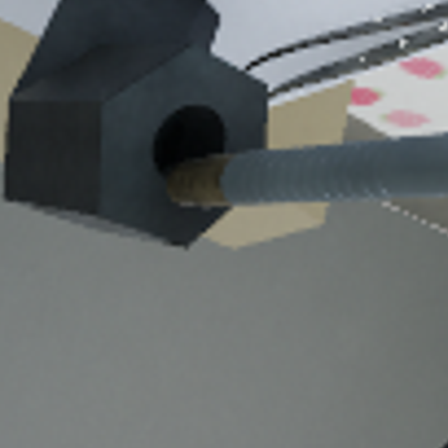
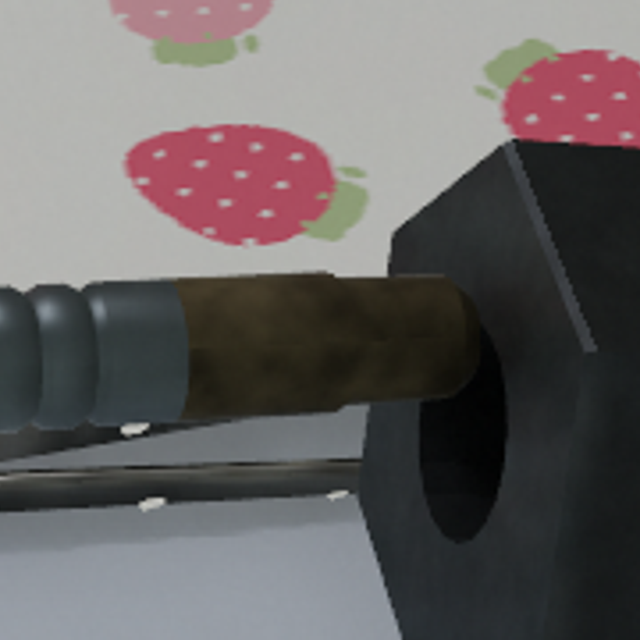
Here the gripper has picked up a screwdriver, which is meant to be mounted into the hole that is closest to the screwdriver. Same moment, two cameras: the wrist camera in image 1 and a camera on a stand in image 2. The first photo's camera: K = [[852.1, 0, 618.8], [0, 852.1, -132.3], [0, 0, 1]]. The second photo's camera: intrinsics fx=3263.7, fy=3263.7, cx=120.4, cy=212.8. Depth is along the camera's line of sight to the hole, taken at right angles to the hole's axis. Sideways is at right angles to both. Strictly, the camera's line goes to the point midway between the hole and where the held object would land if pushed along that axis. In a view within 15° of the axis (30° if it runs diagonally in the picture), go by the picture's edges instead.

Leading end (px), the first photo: (183,182)
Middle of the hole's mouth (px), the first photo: (190,143)
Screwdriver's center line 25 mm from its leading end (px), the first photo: (270,176)
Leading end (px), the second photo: (465,335)
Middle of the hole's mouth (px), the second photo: (461,430)
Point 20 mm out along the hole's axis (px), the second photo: (139,416)
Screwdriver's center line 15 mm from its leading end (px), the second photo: (218,348)
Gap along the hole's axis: 1.4 mm
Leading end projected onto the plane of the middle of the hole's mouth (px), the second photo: (487,336)
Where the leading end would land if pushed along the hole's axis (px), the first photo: (179,182)
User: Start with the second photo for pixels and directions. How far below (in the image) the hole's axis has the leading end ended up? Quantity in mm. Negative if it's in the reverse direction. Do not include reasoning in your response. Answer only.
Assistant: -5.6
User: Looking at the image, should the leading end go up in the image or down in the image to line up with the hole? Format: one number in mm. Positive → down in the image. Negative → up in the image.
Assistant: 5.6
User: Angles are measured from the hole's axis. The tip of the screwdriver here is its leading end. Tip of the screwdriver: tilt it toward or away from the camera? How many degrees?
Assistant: Away, 2°
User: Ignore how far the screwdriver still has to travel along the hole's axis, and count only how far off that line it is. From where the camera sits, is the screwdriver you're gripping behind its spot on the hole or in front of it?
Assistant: In front
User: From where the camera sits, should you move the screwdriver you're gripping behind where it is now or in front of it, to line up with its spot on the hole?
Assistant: Behind
